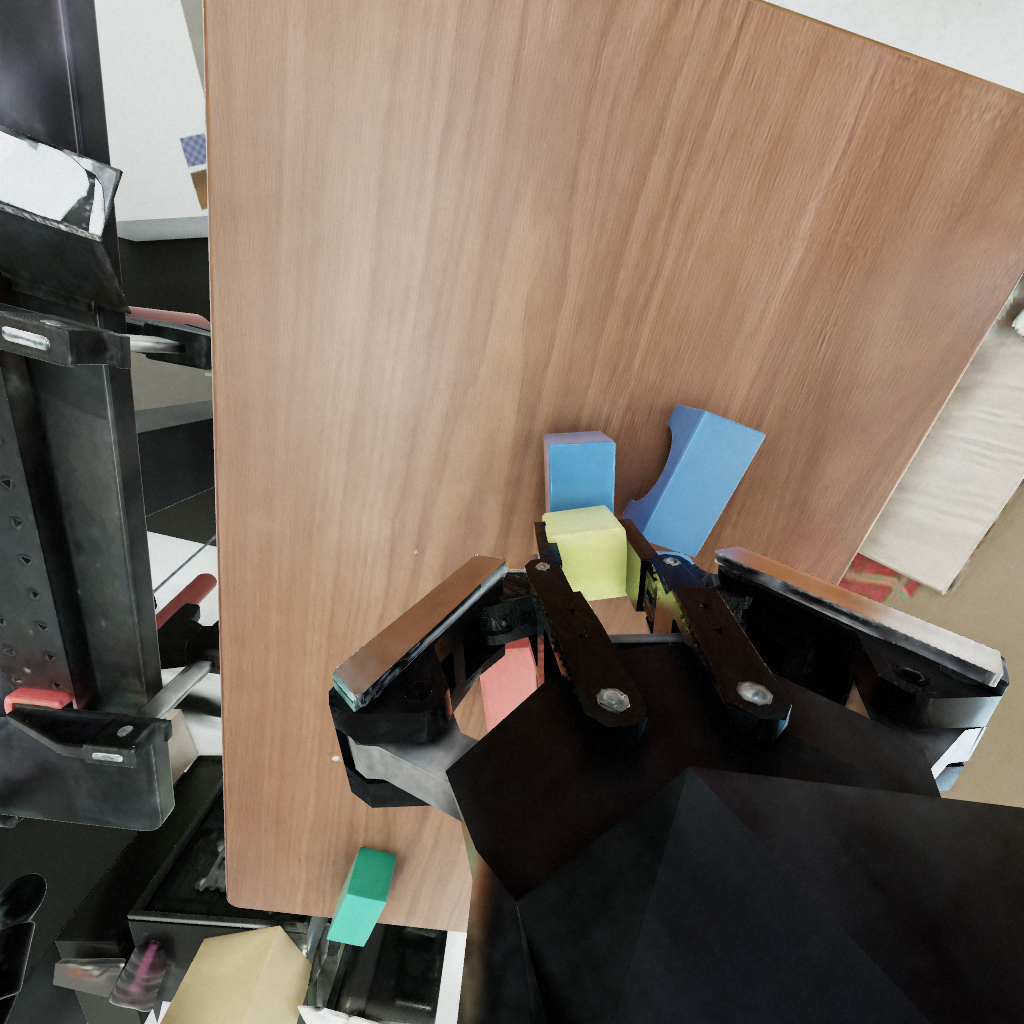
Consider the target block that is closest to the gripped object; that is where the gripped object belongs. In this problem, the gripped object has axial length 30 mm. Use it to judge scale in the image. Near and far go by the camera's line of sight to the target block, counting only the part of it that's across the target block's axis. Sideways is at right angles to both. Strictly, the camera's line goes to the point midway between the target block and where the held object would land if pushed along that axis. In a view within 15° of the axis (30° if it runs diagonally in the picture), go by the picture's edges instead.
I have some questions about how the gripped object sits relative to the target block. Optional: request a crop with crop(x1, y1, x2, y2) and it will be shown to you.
crop(430, 380, 730, 680)
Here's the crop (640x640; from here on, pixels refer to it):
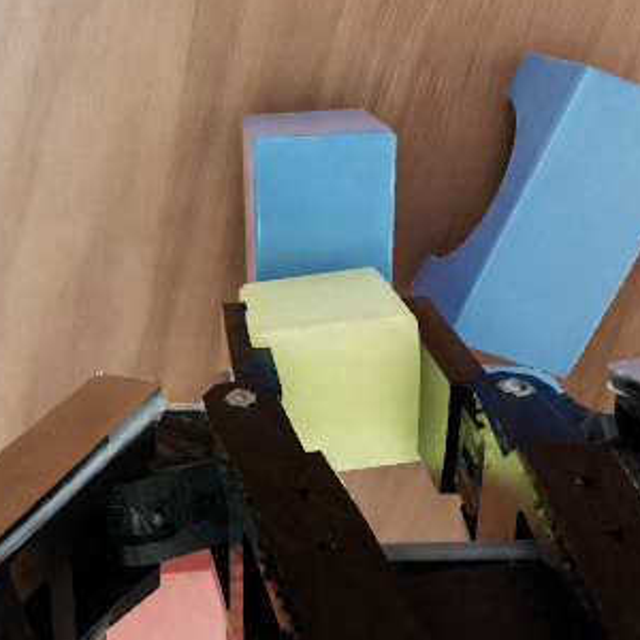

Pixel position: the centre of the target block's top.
(324, 279)

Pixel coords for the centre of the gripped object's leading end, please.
(314, 338)

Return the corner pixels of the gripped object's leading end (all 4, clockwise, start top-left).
(237, 283), (378, 263), (388, 390), (253, 409)

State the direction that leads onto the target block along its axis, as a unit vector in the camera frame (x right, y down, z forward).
[-0.01, -0.35, 0.94]

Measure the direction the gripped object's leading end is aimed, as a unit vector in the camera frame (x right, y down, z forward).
[-0.01, -0.30, 0.95]

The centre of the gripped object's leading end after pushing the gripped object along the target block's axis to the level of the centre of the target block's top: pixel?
(313, 336)

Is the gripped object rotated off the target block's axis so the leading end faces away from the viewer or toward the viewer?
Away

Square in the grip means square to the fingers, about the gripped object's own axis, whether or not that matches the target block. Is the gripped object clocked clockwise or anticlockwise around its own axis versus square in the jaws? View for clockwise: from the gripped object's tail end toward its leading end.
Anticlockwise

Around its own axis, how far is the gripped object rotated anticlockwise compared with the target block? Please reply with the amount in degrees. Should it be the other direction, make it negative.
5

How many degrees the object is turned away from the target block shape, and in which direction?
5° counterclockwise

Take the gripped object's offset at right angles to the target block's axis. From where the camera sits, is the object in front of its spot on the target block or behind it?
behind

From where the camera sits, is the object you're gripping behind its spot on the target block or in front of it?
Behind
